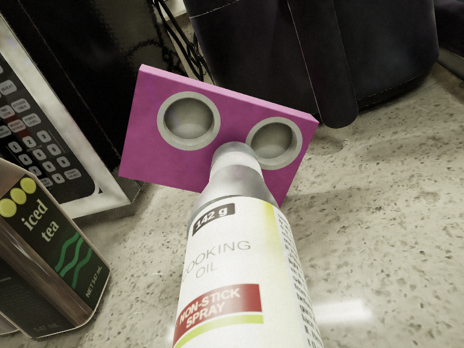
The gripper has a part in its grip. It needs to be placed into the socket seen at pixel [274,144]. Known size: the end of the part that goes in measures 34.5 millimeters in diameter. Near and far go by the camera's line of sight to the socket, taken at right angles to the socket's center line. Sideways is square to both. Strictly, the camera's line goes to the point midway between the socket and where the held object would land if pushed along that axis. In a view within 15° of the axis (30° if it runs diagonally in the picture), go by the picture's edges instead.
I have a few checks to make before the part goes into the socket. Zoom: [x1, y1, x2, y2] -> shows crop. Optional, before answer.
[130, 90, 330, 290]
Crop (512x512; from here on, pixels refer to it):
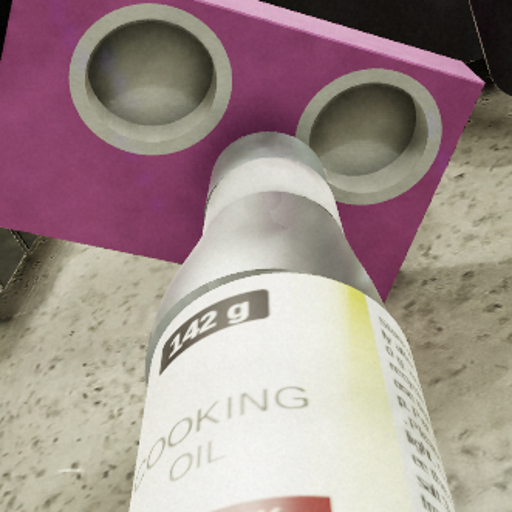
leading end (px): (268, 181)
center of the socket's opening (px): (368, 139)
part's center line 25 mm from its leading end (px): (270, 223)
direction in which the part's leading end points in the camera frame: [-0.02, -0.48, 0.88]
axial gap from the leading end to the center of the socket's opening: 9 mm
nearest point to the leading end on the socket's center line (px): (376, 152)
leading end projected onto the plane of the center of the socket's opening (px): (263, 167)
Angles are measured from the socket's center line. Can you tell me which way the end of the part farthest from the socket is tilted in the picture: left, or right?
Left
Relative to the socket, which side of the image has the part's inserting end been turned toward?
Right
